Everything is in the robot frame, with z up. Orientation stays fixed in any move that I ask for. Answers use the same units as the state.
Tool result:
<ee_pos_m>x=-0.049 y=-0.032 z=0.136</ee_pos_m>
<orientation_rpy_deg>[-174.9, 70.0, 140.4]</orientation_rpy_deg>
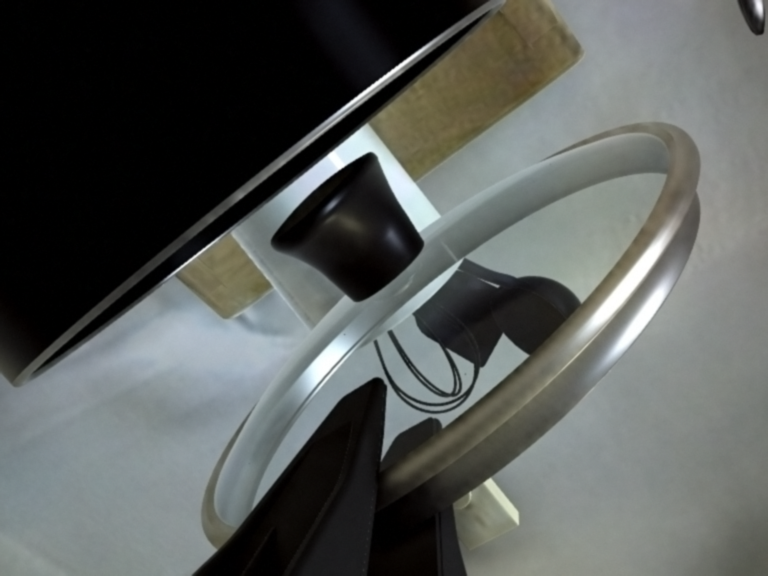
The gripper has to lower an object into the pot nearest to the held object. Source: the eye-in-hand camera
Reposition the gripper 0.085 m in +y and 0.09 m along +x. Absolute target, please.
x=0.041 y=0.053 z=0.136
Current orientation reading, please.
[-174.9, 70.0, 140.4]
